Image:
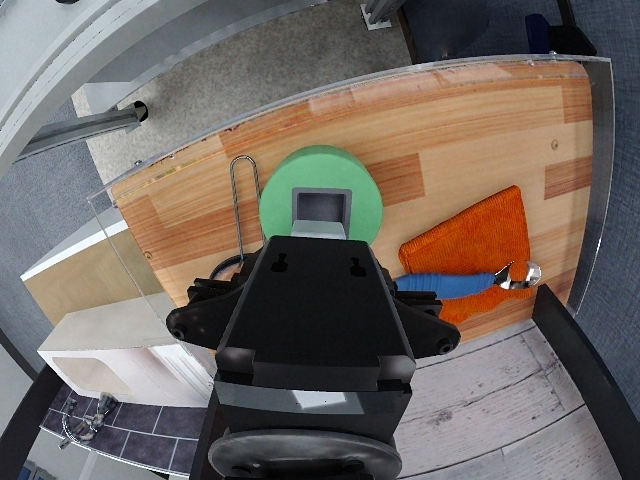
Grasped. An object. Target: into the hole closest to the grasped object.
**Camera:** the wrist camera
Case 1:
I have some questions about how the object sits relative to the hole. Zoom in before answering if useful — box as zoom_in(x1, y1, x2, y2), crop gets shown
zoom_in(230, 160, 350, 280)
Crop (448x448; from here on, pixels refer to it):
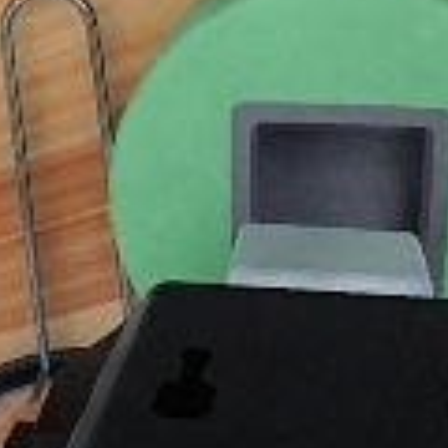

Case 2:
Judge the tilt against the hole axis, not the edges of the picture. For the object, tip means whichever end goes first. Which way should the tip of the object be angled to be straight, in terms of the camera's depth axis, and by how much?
Toward the camera, 10°

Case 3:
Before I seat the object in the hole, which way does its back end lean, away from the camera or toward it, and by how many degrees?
Toward the camera, by 10 degrees.

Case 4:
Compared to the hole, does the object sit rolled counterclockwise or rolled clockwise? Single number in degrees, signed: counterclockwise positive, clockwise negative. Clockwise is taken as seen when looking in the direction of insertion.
-2

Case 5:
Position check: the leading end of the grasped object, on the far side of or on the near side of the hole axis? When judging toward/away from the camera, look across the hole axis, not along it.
far side

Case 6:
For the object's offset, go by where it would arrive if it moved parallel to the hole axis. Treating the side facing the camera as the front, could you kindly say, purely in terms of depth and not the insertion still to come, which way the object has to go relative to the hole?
Toward the front

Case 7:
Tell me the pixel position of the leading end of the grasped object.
(324, 310)

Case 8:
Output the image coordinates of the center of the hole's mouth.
(340, 209)

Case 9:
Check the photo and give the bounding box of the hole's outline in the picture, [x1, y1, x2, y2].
[250, 121, 436, 291]

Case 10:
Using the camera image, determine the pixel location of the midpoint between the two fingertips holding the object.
(320, 368)

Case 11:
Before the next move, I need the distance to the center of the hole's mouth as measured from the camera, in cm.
15.4 cm

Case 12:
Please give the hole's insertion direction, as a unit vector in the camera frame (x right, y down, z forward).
[0.00, -0.47, 0.88]

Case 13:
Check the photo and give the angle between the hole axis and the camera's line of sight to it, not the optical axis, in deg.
23°

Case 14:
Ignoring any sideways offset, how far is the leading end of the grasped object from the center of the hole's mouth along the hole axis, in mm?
10.6 mm

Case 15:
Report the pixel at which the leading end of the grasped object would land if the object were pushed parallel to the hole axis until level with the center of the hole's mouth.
(324, 276)
